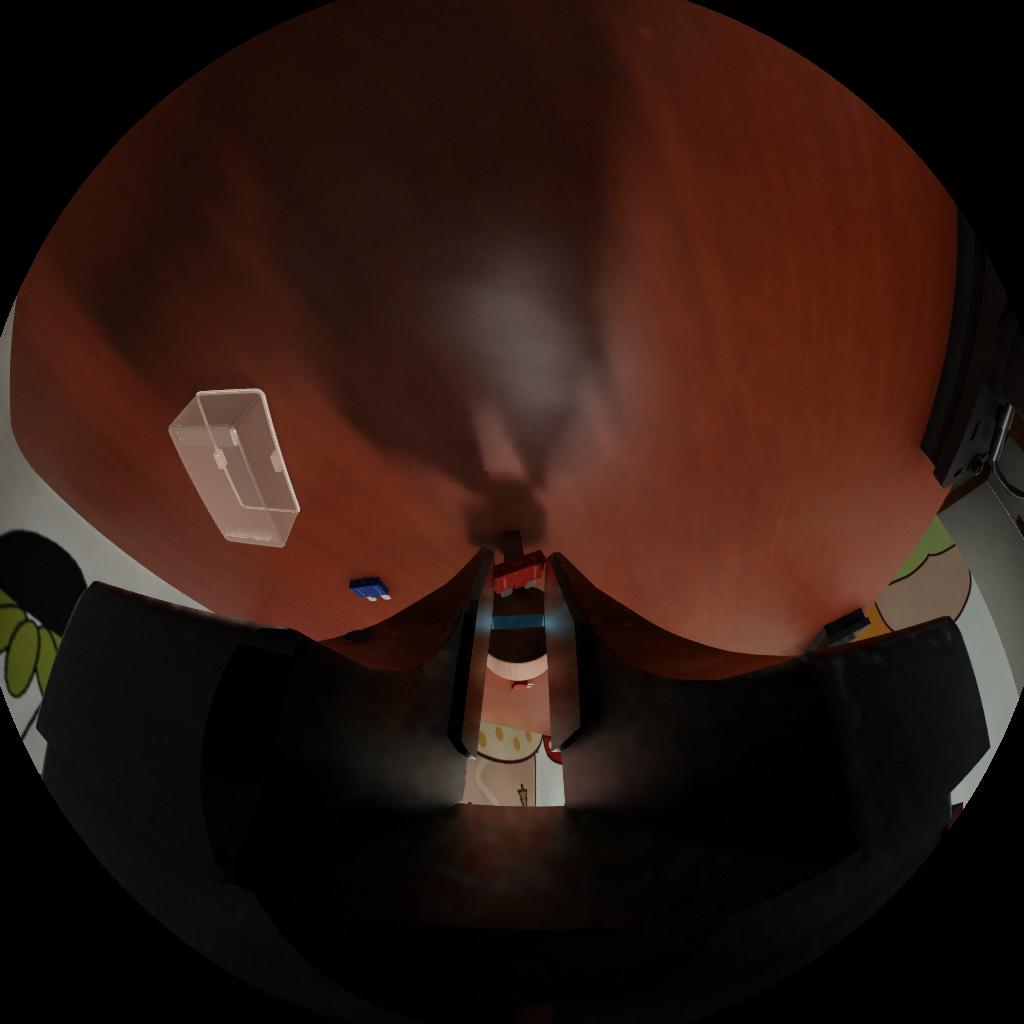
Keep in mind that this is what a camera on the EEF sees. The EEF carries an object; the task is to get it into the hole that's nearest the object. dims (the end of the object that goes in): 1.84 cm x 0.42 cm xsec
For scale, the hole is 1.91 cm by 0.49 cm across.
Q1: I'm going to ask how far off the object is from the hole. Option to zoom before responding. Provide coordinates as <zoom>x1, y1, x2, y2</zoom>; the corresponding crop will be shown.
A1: <zoom>440, 520, 570, 650</zoom>
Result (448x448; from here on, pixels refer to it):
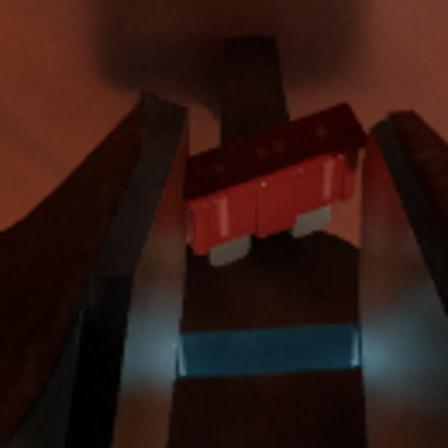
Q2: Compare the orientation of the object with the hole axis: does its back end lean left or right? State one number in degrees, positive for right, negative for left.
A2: +1
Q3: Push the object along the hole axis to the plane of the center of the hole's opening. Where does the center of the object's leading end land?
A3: (269, 246)
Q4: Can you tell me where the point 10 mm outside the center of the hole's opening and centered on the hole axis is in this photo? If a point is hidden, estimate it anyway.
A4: (266, 309)
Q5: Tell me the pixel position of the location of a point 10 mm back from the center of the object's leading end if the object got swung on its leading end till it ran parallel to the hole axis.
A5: (267, 199)
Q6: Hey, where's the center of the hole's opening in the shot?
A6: (268, 351)
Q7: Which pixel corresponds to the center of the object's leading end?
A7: (269, 245)
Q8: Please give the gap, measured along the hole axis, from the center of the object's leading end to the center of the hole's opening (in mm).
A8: 0.3
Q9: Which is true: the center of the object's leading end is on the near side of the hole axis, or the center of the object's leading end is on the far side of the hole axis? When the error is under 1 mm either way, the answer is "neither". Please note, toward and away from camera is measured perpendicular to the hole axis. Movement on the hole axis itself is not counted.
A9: Far side
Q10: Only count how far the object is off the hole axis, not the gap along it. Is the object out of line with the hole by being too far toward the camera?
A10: No
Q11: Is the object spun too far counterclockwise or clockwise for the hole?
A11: Counterclockwise
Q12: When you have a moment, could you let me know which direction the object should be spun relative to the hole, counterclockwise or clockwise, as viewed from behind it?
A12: Clockwise
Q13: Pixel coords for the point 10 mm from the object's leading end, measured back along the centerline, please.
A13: (269, 199)
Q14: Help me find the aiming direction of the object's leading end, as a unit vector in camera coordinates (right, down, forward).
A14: [0.01, 0.66, 0.75]
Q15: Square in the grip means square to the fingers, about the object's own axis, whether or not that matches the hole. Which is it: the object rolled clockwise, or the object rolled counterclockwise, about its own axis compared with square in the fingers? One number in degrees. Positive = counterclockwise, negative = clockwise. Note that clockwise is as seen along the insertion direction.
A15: +24
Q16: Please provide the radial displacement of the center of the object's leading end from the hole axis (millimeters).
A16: 12.9
